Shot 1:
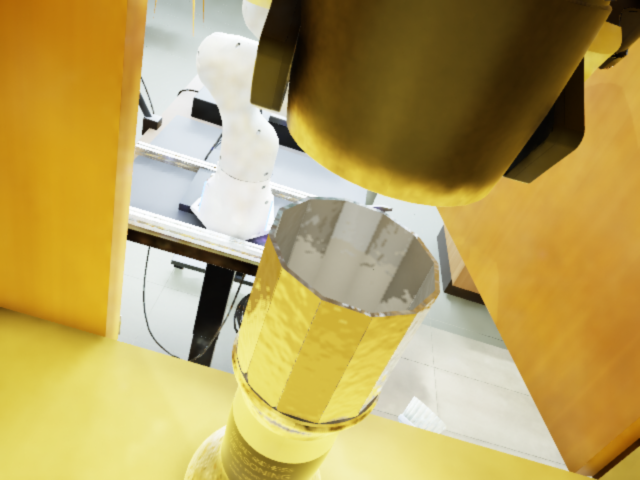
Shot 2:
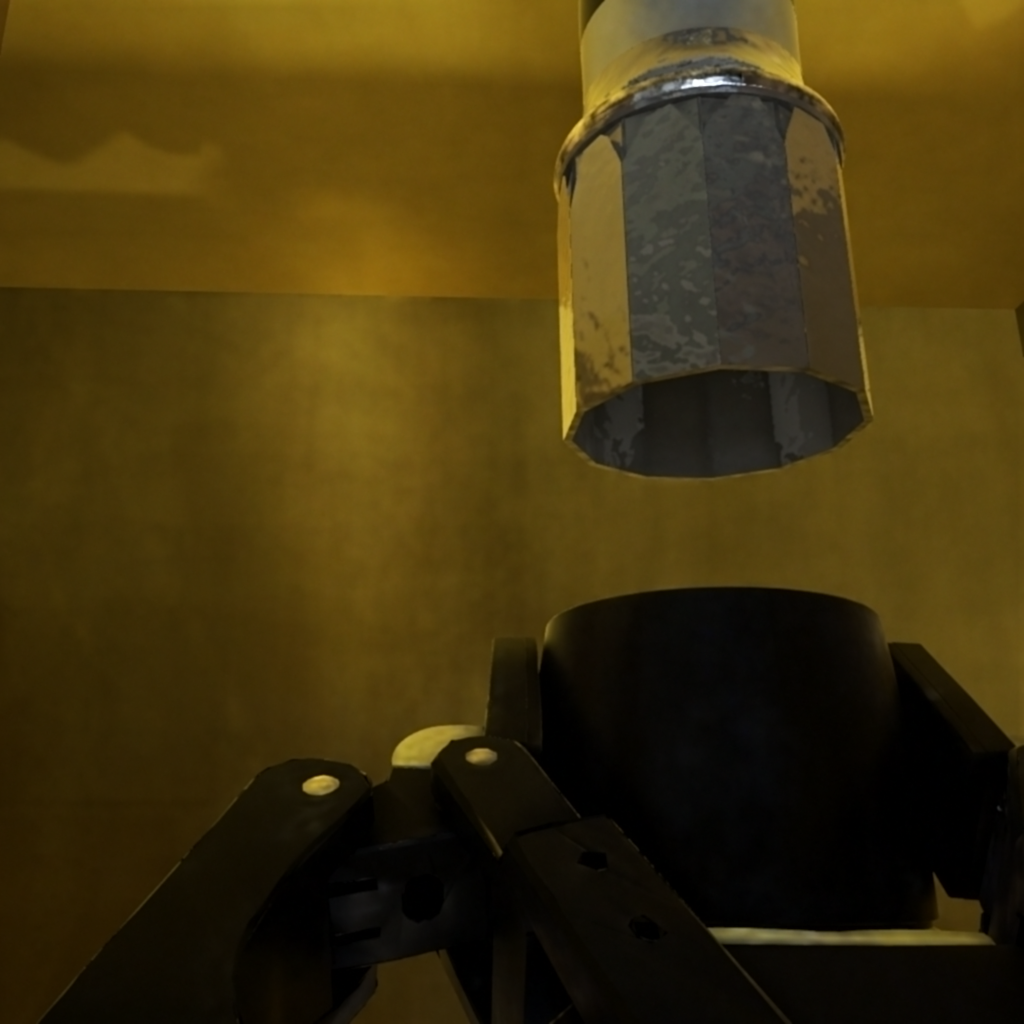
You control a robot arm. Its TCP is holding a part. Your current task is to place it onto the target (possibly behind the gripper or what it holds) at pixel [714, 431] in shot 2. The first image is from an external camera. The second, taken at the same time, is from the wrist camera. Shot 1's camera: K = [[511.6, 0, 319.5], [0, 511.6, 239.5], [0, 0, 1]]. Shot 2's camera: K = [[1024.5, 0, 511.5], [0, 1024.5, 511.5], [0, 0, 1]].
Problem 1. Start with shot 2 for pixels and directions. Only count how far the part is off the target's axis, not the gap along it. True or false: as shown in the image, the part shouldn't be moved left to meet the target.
True
